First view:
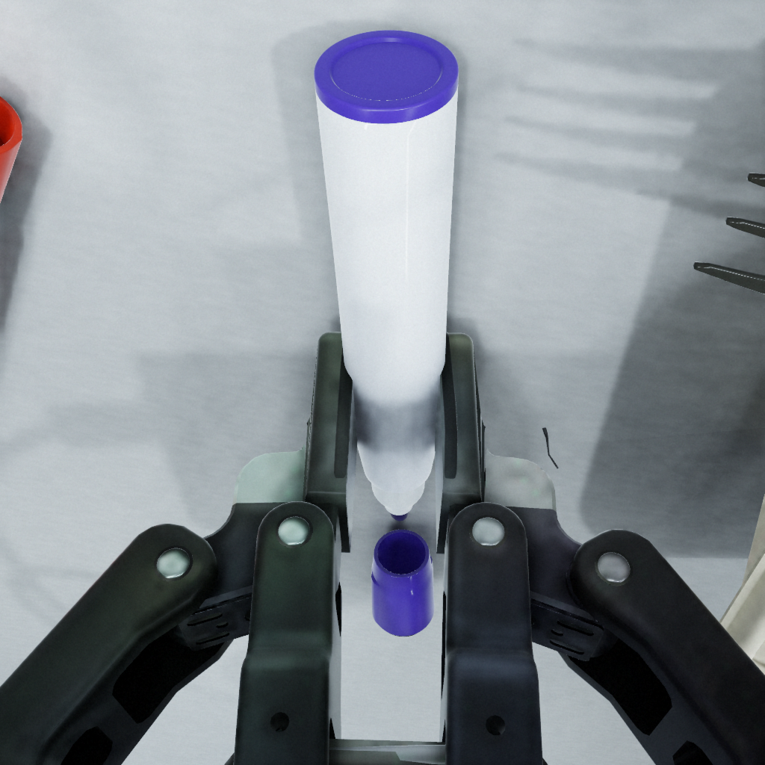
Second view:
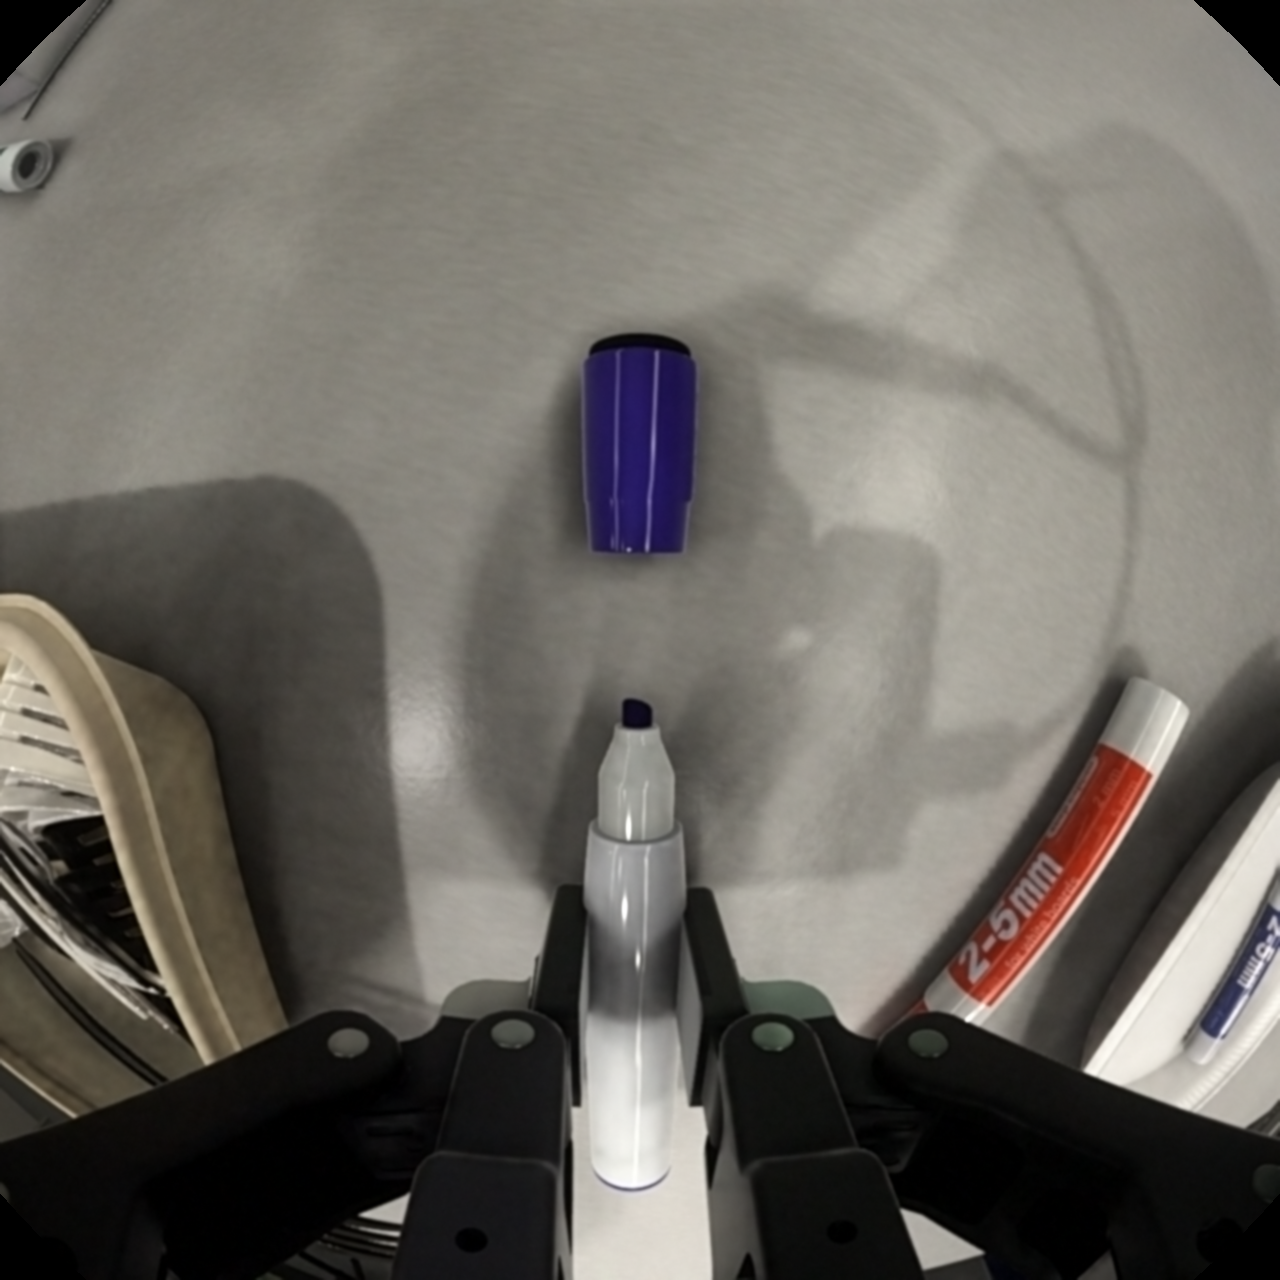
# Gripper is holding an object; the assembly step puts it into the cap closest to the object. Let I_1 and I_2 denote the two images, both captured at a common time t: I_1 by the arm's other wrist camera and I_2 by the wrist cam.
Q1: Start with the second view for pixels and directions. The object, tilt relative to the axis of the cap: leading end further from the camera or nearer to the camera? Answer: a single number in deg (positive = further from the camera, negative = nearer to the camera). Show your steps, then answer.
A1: Leading end at (634, 697)
50 mm back along its center line: (631, 966)
If it were straight, that would be at (632, 954)
The difference has a component of 12.8 px nearer to the camera
At about 3.41 px/mm, that's 12.8 / 3.41 = 3.8 mm
Its rear end leans asin(3.8 / 50) = 4° that way, so its leading end points further from the camera
Final answer: 4
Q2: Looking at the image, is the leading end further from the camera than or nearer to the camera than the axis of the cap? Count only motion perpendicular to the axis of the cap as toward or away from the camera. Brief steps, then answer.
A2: The second view: leading end at (634, 697), cap at (637, 552)
The first view: leading end at (400, 516), cap at (401, 552)
Let g be the gap along the axis, d the offset away from the second view's camera, and s the offset to the right in the second view
s ≈ -0.1 mm
In the second view it looks 22.0 mm out along the axis: 1.0 g - 0.01 d = 22.0
In the first view it looks 8.6 mm out along the axis: 0.51 g + 0.86 d + 0.01 s = 8.6
Solving: g = 22.0 mm, d = -3.0 mm
Final answer: nearer
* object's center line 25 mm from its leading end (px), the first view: (399, 459)
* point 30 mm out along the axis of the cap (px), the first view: (399, 485)
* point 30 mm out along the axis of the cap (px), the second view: (635, 739)
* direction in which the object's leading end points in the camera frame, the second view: [0.01, -1.00, -0.09]
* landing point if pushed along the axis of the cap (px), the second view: (636, 552)
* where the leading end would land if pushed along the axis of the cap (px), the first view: (402, 563)
